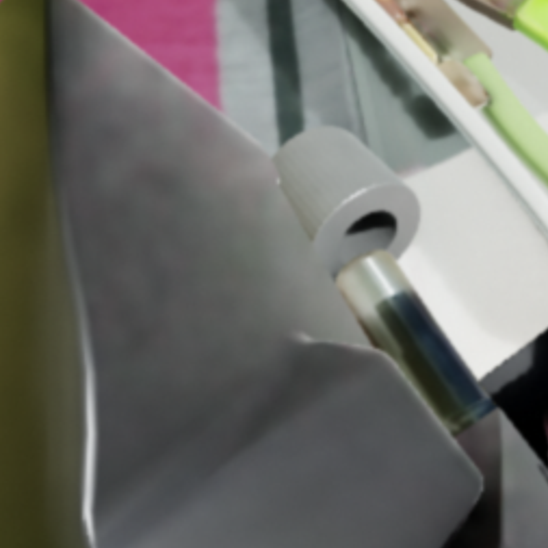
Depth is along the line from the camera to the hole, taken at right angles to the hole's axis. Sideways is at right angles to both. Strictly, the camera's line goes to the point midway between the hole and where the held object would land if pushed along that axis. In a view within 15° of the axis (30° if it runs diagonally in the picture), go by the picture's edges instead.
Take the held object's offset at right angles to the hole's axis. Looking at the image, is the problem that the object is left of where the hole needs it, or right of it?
It's left of it.
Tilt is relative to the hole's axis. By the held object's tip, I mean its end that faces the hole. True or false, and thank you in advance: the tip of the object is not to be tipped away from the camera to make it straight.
False
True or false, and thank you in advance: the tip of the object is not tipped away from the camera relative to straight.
True
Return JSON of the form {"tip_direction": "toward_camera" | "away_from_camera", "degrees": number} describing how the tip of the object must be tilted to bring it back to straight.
{"tip_direction": "away_from_camera", "degrees": 5}
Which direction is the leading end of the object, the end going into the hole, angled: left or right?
right
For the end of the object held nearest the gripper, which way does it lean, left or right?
left
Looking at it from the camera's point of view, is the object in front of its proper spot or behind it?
behind
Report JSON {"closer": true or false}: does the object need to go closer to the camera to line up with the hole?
{"closer": true}
